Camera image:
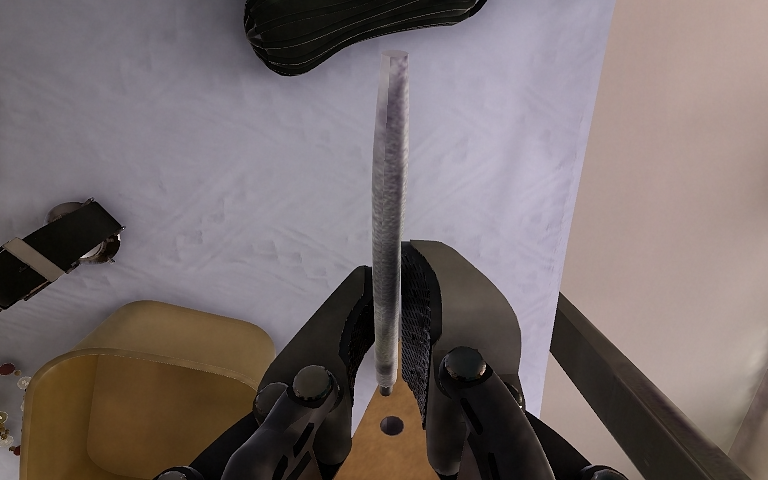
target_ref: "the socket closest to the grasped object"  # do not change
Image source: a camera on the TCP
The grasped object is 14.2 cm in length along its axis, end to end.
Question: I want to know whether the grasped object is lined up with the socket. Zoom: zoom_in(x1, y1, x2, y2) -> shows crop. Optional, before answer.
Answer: zoom_in(310, 330, 460, 480)
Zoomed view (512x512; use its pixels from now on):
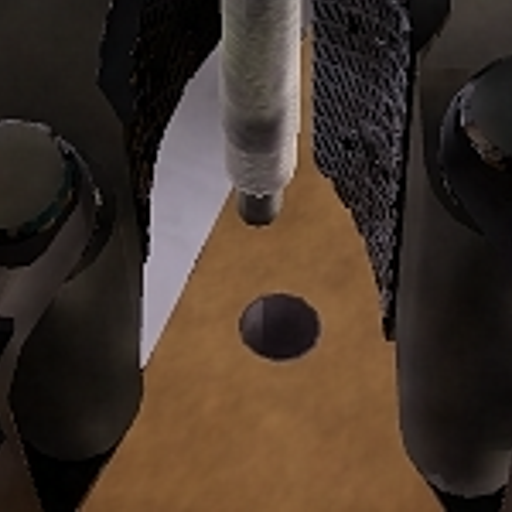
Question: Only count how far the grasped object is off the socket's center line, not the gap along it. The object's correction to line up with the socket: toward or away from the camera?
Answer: Toward
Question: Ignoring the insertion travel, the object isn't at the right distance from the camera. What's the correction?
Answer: Bring it closer to the camera.
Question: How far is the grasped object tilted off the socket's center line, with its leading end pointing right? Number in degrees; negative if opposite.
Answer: -0.7
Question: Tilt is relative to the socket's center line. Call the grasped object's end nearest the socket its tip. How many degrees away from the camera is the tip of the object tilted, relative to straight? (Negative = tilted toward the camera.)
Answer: 16.7°
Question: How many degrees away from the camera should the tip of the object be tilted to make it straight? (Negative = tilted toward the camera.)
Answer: -16.7°
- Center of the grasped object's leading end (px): [258, 205]
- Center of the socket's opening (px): [280, 326]
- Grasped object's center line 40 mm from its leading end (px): [263, 23]
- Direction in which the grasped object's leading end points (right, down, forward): [-0.01, 0.77, 0.64]
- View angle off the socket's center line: 41.3°
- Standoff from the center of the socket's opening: 14.7 mm
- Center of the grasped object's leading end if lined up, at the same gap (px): [281, 243]
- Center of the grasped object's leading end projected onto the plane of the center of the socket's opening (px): [257, 287]
